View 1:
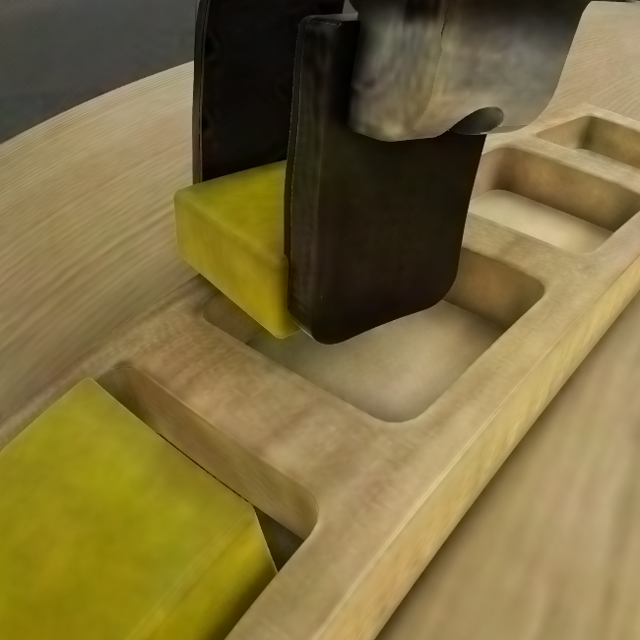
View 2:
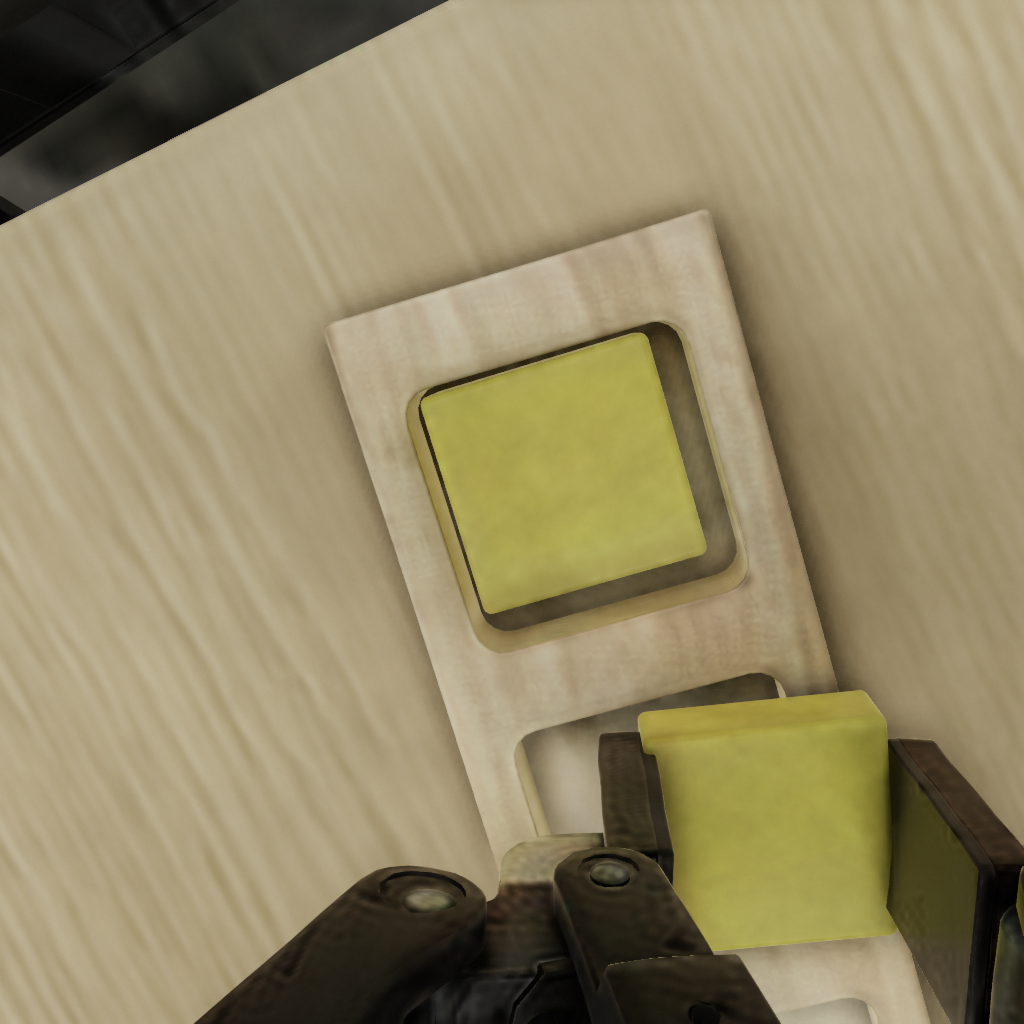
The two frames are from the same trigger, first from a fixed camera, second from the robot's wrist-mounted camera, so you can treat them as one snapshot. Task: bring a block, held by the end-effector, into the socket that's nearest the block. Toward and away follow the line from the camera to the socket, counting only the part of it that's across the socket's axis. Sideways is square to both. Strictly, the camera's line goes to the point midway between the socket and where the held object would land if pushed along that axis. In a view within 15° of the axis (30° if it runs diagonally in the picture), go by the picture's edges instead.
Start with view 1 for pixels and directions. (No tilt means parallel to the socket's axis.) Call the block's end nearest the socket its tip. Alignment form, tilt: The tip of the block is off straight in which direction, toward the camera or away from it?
The tip is off straight by 4° toward the camera.
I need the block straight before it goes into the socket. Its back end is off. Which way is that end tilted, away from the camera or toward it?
Away from the camera.
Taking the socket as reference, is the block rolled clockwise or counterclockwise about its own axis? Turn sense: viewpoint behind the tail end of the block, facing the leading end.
clockwise
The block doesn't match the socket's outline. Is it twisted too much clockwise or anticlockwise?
clockwise
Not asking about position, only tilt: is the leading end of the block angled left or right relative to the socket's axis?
left
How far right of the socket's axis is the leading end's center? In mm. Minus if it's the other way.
-9.5
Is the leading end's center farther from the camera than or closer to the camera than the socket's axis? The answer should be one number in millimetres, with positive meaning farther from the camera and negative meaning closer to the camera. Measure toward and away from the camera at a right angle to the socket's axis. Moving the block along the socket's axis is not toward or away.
7.1
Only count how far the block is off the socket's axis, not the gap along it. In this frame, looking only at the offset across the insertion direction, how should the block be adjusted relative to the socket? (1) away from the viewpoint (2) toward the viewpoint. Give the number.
2
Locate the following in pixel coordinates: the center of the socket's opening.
(375, 291)
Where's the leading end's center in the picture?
(311, 258)
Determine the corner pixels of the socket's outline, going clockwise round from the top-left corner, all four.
(188, 309), (363, 207), (555, 285), (402, 432)
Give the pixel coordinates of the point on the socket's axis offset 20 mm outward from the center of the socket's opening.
(382, 160)
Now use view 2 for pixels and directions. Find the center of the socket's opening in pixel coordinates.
(678, 828)
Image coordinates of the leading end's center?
(758, 803)
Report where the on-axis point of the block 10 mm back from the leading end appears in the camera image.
(772, 838)
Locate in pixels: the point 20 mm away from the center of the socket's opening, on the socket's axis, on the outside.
(691, 893)
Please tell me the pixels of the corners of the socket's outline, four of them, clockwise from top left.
(507, 738), (779, 665), (848, 917), (582, 982)
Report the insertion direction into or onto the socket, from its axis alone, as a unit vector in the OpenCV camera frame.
[0.06, -0.15, 0.99]
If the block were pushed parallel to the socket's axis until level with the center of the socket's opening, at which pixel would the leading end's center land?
(756, 798)
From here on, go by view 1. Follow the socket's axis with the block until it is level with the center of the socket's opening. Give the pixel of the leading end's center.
(312, 269)
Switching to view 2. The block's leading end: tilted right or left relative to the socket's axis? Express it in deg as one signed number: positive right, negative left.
-1
